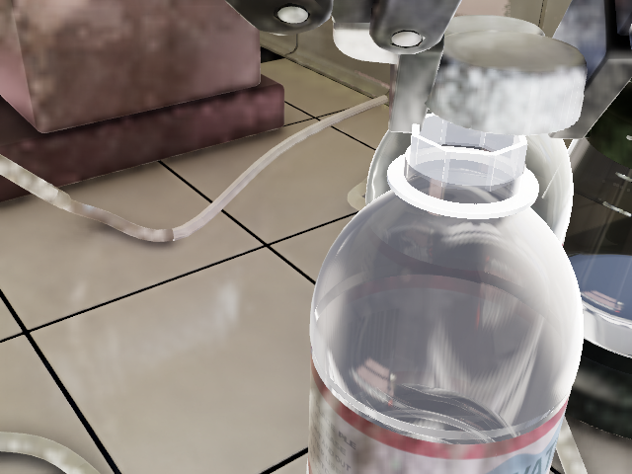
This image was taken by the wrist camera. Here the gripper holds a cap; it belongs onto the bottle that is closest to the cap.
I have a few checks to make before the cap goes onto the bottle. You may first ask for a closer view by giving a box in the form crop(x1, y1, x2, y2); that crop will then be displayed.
crop(280, 0, 590, 310)
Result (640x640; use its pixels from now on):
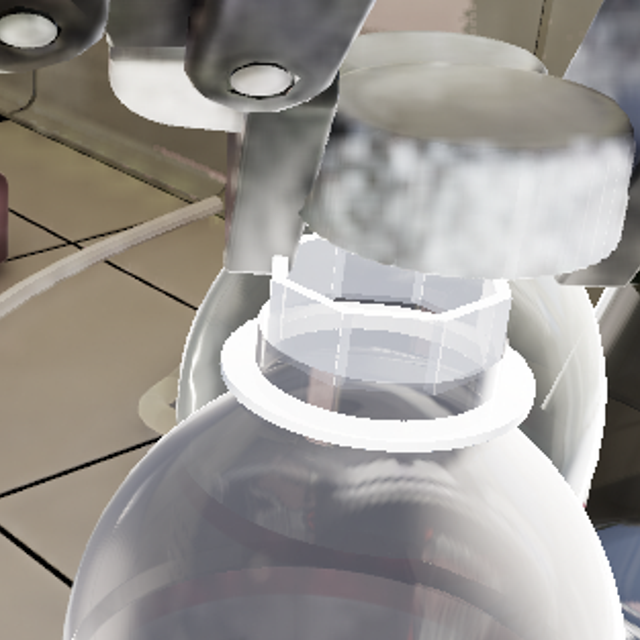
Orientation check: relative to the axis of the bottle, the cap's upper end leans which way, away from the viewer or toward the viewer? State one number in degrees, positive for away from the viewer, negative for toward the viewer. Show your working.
If it were straight, the cap would be seen about 70° from end-on
It's seen about 70° from end-on
Its upper end leans 70 - 70 = 0°
So: 0
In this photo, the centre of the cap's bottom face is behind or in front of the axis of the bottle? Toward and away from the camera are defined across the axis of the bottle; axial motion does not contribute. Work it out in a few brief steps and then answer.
Leading end at x=455, y=219, bottle at x=389, y=269
Gap along the axis ≈ 6.9 mm
Pushed straight on, it lands at x=444, y=286
Its miss has a component of 11.0 px toward the viewer
Scale that way ≈ 3.94 px/mm
Offset = 11.0 / 3.94 = 2.8 mm
So: in front
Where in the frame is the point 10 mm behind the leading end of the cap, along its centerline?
x=471, y=116
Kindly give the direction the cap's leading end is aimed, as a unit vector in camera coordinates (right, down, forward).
[-0.02, 0.86, 0.51]
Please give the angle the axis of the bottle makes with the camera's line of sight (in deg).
68
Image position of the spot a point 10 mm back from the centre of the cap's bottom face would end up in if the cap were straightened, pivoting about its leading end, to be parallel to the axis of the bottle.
x=471, y=116
